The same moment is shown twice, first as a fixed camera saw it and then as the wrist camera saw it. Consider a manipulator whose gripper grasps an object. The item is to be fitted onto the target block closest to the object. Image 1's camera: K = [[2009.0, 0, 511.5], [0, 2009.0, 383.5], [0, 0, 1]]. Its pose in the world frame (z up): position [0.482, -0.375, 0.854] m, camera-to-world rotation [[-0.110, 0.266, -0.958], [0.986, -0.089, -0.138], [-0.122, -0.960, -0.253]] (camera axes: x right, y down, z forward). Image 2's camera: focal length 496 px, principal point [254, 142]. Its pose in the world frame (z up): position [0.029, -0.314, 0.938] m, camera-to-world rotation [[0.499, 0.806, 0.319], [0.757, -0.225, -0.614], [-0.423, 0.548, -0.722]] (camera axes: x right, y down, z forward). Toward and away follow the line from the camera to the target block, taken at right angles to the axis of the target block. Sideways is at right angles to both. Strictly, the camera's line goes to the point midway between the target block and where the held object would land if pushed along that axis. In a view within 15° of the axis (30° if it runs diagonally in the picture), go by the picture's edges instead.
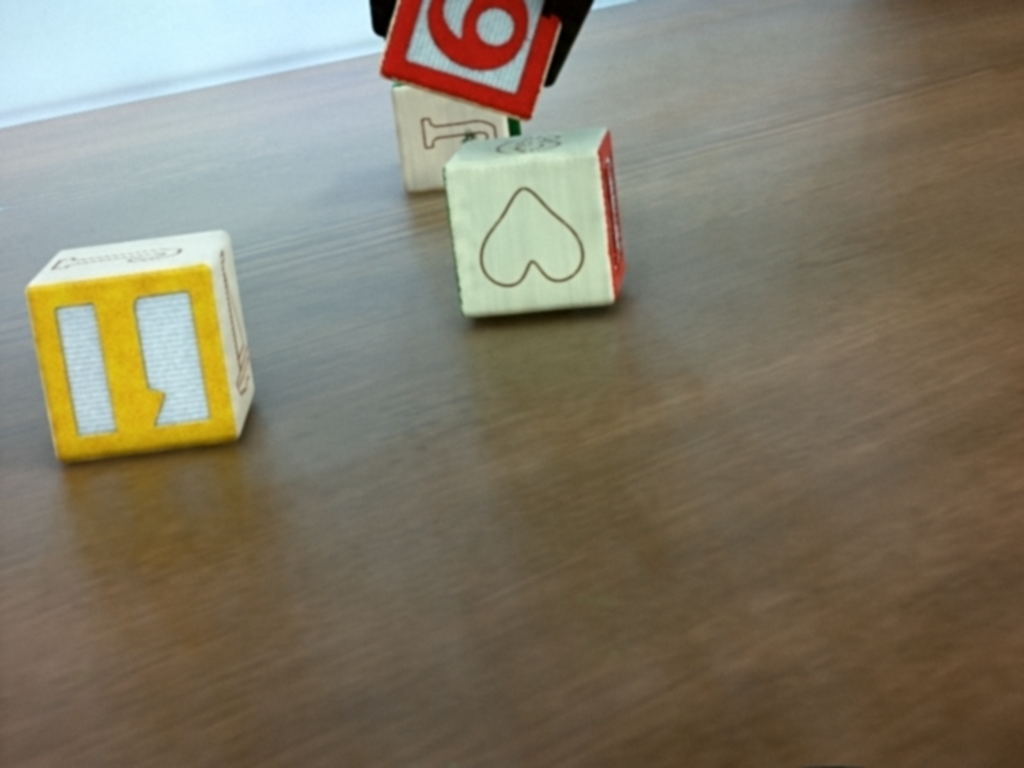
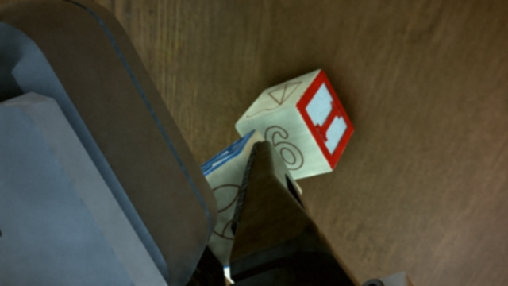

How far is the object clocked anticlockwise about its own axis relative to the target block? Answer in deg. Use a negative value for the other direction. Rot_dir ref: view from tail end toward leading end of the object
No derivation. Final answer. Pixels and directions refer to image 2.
10
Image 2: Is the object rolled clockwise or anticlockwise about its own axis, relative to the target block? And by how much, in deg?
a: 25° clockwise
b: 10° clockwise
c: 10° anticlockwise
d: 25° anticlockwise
c
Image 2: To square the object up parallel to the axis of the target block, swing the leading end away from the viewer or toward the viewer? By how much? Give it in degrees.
Toward, 25°
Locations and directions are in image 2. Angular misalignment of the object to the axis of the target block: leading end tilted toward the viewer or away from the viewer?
Away
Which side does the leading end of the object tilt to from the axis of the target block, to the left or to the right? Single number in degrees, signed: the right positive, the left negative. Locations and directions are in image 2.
-3
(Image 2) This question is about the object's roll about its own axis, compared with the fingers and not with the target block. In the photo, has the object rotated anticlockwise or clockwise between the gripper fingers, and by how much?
It has rotated 9° anticlockwise between the fingers.
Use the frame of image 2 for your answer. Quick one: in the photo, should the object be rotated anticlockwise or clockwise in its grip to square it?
It should be rotated clockwise in its grip.
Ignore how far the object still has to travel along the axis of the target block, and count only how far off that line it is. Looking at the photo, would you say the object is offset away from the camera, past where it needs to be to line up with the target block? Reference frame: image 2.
Yes
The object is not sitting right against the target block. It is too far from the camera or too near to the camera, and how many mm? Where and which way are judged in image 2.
Too far from the camera, by 13.3 mm.
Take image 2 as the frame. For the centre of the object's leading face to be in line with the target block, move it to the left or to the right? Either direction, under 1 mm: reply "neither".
Right
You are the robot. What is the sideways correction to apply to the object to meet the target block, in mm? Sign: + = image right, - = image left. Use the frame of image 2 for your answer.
+3.4 mm
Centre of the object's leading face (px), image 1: [451, 99]
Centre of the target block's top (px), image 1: [527, 144]
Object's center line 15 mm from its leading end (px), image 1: [473, 23]
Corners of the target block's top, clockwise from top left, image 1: [462, 141], [609, 125], [599, 148], [440, 165]
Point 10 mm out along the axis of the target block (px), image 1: [521, 93]
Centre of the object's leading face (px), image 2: [248, 180]
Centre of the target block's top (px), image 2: [281, 148]
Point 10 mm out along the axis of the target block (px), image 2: [271, 163]
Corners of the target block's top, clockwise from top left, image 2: [232, 125], [295, 104], [333, 172], [270, 186]
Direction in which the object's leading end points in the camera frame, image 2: [0.17, -0.28, 0.95]
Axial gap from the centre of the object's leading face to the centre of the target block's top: 10.7 mm
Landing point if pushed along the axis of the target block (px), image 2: [260, 163]
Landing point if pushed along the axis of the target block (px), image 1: [458, 154]
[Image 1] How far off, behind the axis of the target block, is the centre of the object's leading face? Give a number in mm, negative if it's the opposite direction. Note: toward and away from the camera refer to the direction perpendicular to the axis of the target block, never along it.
-2.1
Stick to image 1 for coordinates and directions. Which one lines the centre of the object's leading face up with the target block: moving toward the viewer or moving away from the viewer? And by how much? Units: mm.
Away, 2.1 mm
